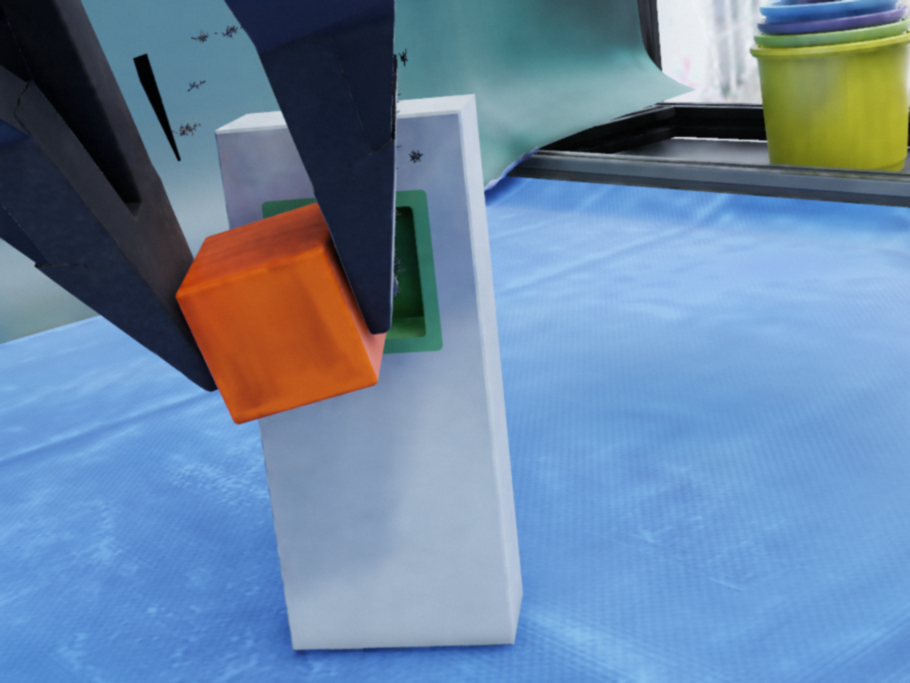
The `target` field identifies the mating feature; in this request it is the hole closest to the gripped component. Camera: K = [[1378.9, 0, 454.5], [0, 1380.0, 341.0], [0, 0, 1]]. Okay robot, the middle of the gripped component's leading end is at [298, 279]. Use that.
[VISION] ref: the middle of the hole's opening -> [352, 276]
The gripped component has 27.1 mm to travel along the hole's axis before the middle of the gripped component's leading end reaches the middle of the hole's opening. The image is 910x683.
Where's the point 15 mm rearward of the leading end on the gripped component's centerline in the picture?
[285, 315]

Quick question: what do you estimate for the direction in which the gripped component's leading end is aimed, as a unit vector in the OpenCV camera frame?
[0.03, -0.44, 0.90]

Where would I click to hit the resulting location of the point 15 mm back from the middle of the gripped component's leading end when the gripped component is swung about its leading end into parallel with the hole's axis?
[276, 302]

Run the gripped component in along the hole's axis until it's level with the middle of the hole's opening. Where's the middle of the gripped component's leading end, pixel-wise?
[330, 243]

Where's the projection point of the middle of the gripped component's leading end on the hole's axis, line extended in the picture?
[322, 315]

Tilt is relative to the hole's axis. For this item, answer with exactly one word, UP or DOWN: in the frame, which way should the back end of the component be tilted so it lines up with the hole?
UP

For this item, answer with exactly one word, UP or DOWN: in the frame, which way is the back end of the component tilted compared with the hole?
DOWN

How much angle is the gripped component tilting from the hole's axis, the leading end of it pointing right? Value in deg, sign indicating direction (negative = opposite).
-5

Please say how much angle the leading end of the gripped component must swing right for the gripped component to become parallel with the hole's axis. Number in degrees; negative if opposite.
5

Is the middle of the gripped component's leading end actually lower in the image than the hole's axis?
no

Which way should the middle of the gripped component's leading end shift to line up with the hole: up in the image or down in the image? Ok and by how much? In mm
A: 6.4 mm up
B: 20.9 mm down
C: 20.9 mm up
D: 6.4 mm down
D

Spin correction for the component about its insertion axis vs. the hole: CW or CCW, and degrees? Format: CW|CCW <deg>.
CW 12

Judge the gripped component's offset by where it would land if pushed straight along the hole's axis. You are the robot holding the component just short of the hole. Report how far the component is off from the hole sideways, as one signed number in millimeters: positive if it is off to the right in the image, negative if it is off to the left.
-4.2 mm

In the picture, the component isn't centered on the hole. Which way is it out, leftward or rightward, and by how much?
Leftward, 4.2 mm

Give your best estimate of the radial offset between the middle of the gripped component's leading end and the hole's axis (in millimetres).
7.7
